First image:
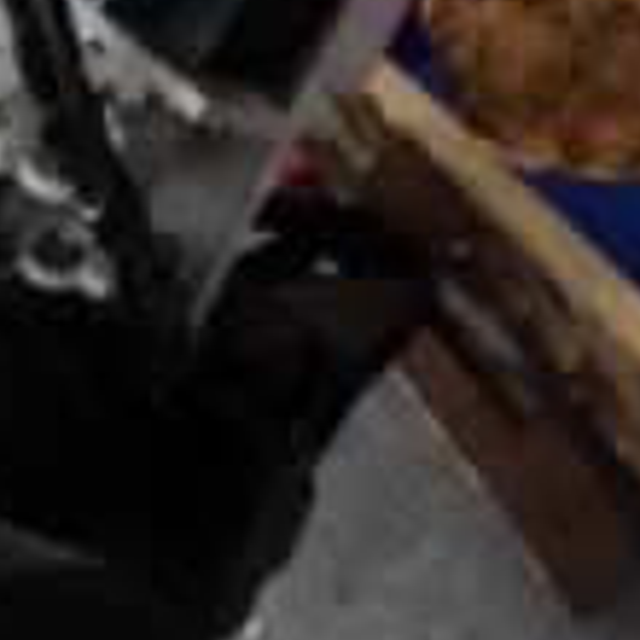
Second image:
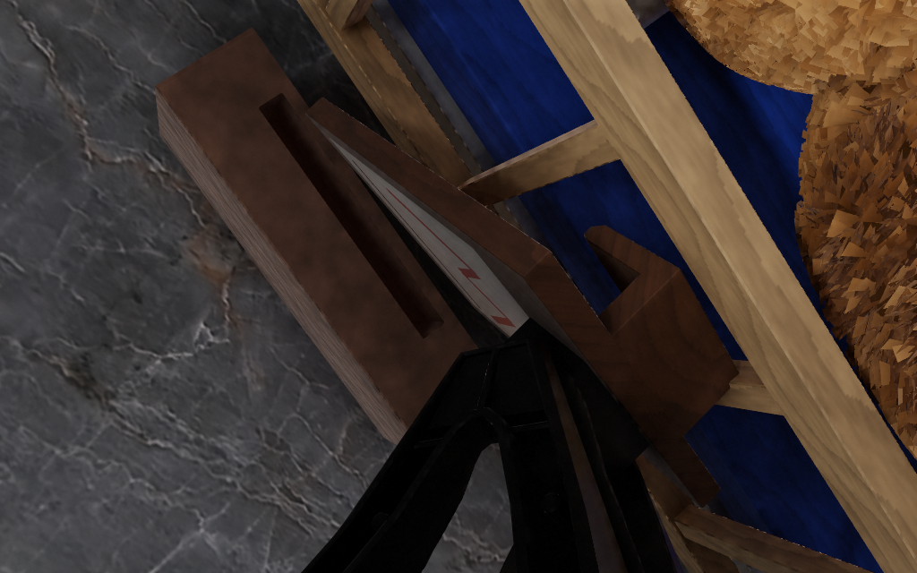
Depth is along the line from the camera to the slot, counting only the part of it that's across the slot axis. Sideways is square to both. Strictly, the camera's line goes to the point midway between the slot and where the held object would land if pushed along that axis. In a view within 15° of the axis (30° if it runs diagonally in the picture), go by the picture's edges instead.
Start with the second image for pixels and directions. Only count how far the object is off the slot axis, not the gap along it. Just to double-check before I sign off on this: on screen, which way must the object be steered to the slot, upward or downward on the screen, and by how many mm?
Upward, 1.7 mm
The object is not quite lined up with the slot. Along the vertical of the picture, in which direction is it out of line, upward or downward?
Downward
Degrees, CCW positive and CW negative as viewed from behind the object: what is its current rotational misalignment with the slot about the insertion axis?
11.2°
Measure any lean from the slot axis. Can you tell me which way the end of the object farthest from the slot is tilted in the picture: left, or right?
Right
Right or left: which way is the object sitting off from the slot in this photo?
right
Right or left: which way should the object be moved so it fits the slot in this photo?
left
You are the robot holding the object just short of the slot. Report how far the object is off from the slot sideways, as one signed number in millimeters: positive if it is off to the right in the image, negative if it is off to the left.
+7.0 mm
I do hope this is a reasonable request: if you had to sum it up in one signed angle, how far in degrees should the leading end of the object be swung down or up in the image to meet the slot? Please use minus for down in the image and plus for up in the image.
-26.1°
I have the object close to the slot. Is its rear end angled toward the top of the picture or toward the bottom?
Bottom
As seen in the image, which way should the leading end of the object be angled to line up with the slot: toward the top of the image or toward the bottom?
bottom
